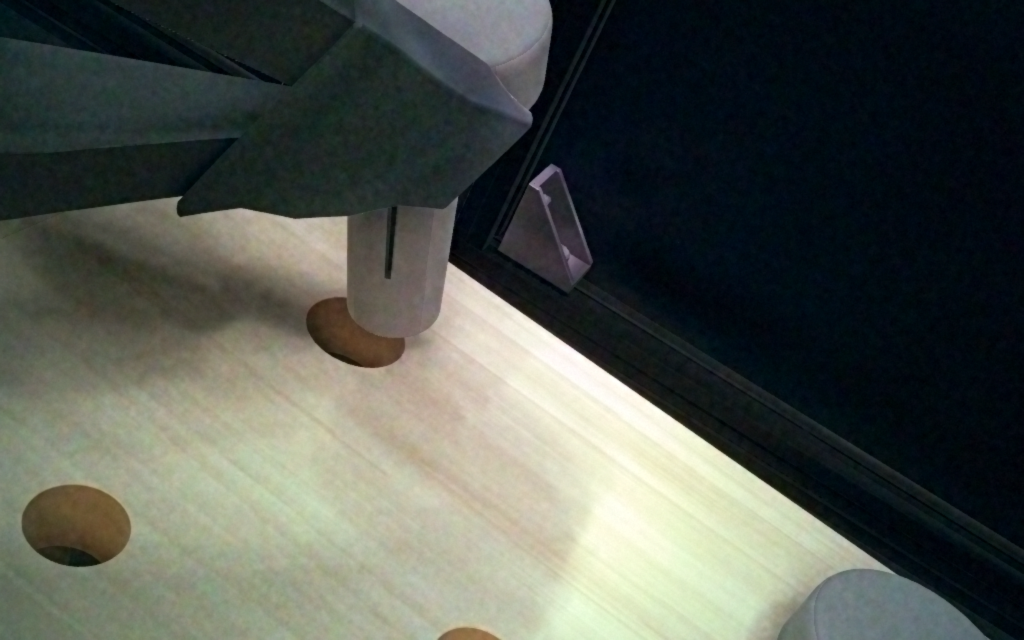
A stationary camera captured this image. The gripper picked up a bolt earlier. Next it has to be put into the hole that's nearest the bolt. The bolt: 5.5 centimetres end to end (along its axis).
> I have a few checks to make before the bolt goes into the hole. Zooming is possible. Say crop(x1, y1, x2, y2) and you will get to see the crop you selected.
crop(290, 210, 520, 440)
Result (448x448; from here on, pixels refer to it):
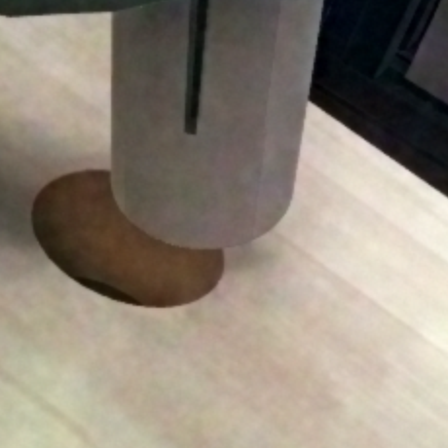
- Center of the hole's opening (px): (129, 236)
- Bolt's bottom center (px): (202, 185)
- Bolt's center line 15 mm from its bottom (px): (213, 44)
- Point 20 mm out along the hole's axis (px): (208, 43)
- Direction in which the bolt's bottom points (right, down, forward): [-0.12, 0.69, 0.71]
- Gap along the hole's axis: 6.6 mm
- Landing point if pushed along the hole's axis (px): (176, 246)
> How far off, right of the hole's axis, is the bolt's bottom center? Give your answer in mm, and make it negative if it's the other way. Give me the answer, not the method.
3.7
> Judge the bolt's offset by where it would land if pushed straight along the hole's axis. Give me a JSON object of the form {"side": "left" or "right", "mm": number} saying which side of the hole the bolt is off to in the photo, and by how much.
{"side": "right", "mm": 3.7}
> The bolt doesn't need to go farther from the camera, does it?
No, it doesn't.
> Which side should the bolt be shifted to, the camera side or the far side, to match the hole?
The camera side, 1.2 mm.
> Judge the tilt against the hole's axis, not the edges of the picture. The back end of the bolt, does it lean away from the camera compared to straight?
No
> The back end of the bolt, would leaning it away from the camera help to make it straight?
Yes
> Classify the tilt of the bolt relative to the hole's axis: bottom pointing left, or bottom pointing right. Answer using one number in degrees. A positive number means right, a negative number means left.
13
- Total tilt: 16 deg
